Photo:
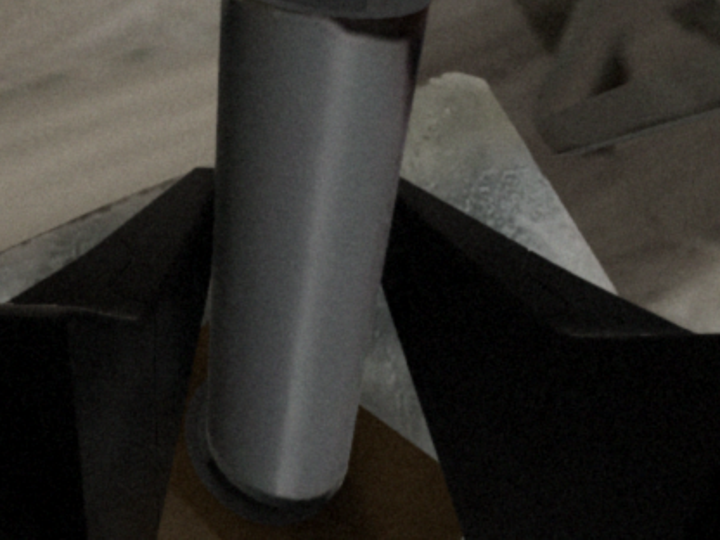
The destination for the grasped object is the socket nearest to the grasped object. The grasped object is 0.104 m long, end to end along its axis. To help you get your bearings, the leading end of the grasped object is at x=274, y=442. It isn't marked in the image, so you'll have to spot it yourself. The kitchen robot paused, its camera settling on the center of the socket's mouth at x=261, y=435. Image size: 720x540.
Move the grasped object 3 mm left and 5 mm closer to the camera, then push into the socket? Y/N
No. That move goes the wrong way. Swing the grasped object's rear end 2 deg left and 11 deg closer to the camera, pivoting on its leading end. Move the grasped object 3 mm left and 5 mm farther from the camera. Then slide it straight in.
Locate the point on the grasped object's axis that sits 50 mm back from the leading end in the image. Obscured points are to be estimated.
x=293, y=257
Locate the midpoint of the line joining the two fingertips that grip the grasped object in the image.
x=282, y=195
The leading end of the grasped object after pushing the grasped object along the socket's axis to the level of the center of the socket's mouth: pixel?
x=273, y=460
